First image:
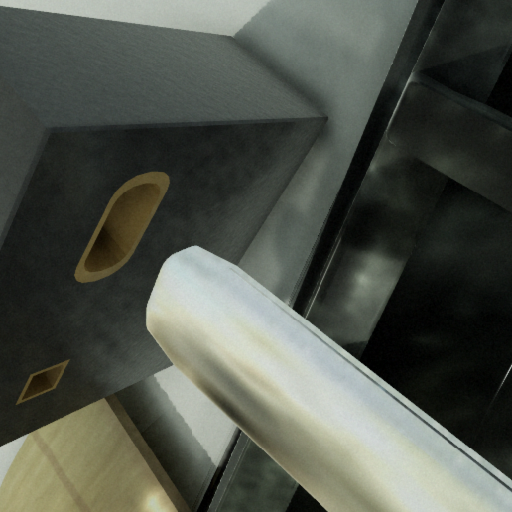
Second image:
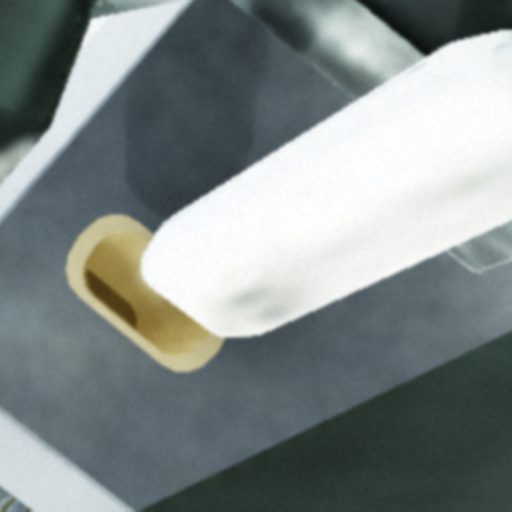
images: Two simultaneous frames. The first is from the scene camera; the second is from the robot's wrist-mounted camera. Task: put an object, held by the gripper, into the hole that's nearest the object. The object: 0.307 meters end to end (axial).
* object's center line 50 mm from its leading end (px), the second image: (352, 201)
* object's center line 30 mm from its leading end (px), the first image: (307, 402)
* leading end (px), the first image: (165, 281)
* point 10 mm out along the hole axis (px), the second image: (182, 289)
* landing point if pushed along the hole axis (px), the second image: (151, 295)

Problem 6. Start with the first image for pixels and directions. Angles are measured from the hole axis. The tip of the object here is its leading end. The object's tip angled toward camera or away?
away

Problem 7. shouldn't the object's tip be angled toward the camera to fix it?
yes
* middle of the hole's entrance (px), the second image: (150, 293)
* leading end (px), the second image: (193, 289)

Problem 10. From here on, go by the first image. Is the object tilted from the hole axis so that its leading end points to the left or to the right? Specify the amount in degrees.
left, 9°

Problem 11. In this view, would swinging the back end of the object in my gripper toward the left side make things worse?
No

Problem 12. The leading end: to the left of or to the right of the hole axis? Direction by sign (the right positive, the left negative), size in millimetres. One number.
-0.2
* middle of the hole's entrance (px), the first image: (122, 228)
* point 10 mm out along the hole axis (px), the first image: (155, 268)
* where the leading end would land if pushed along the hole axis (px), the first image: (121, 229)
